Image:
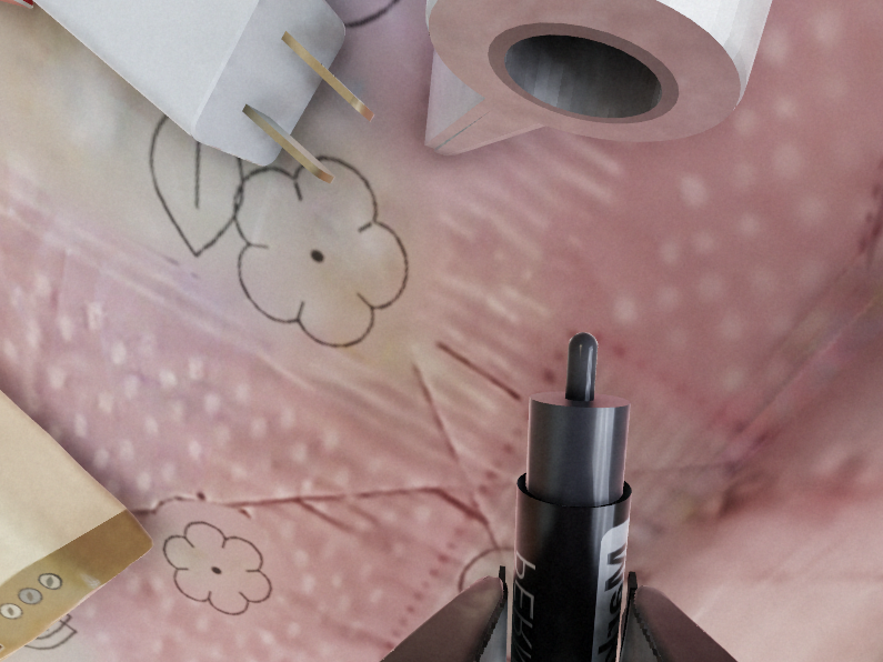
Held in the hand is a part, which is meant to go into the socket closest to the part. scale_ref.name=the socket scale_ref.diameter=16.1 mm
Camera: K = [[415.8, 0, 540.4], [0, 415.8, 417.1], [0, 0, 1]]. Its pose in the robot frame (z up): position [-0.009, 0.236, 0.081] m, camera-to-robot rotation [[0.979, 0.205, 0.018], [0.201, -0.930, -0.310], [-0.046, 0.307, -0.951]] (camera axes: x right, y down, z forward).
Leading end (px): (583, 332)
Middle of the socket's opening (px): (582, 83)
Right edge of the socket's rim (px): (660, 100)
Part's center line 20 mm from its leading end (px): (573, 498)
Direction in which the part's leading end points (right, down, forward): [0.05, -0.98, -0.20]
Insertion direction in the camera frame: [0.20, -0.93, -0.31]
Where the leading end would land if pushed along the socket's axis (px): (642, 83)
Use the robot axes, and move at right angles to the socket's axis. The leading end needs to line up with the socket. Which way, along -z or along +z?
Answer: -z
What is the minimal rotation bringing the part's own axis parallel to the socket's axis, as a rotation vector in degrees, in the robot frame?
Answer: [7, 0, -9]
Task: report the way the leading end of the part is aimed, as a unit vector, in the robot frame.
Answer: [-0.16, 0.98, -0.11]
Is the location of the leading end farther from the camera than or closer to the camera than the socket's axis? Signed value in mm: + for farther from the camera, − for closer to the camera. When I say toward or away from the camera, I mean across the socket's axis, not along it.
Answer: -2.5
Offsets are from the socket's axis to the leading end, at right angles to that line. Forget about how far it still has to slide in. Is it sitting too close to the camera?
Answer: Yes
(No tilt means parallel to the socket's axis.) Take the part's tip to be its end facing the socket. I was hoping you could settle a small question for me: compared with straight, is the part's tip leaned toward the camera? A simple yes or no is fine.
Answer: No
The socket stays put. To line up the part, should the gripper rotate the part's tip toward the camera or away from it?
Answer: Rotate the tip 6° toward the camera.
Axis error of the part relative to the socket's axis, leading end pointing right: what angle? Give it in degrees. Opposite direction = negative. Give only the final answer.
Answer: -9
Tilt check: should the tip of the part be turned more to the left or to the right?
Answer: right
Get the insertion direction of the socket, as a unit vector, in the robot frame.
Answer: [0.00, 1.00, 0.00]
